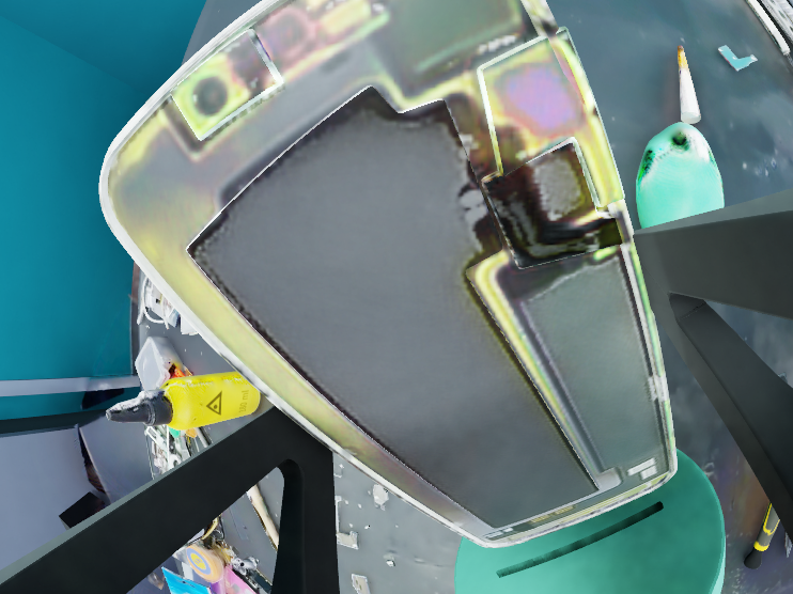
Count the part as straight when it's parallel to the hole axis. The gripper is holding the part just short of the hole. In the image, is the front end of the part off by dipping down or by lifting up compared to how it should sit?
up
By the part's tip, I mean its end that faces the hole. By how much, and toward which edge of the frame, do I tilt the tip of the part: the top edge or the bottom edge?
9° toward the bottom edge
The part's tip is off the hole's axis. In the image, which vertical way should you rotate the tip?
Down
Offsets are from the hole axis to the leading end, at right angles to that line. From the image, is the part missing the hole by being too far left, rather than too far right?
No
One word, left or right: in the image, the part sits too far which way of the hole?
right
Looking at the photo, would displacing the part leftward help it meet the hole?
Yes
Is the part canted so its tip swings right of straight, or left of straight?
Left
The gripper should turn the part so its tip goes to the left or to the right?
So the tip goes to the right.
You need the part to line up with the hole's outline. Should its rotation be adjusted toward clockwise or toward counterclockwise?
It should be adjusted toward counterclockwise.
